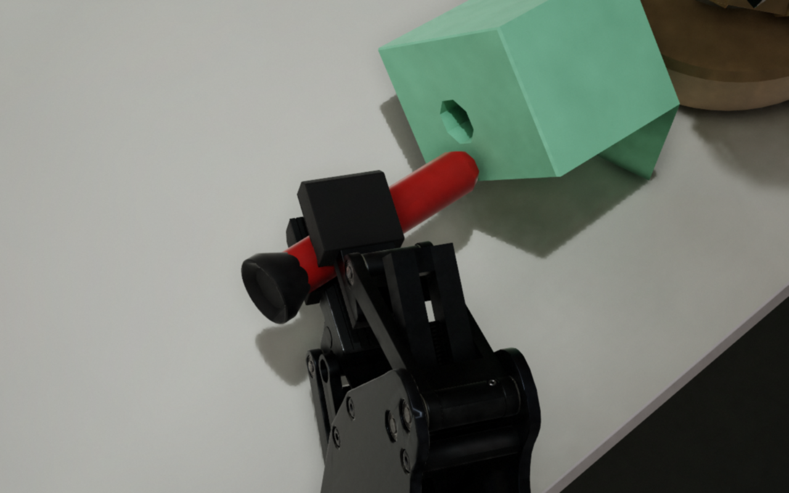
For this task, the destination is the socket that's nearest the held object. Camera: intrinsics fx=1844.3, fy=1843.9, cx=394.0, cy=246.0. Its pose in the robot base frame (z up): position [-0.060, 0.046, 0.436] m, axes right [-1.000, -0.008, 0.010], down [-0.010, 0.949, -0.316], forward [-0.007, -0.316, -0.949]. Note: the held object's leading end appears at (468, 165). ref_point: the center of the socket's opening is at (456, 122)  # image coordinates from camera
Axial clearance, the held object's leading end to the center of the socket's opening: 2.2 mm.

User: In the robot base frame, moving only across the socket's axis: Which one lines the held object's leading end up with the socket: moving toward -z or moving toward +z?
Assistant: +z
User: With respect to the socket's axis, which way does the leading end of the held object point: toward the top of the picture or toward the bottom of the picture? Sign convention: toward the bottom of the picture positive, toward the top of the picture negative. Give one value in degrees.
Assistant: -1
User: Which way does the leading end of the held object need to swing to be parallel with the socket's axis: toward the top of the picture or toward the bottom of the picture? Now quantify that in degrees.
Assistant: down, 1°
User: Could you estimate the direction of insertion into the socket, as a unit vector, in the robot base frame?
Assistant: [-0.76, -0.58, -0.29]
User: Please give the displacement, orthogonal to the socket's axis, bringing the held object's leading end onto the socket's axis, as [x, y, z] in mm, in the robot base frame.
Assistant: [4.5, -7.9, 4.2]
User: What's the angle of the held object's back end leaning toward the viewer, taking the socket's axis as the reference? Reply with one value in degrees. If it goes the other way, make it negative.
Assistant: -1
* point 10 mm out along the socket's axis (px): (423, 140)
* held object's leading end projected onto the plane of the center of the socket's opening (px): (475, 161)
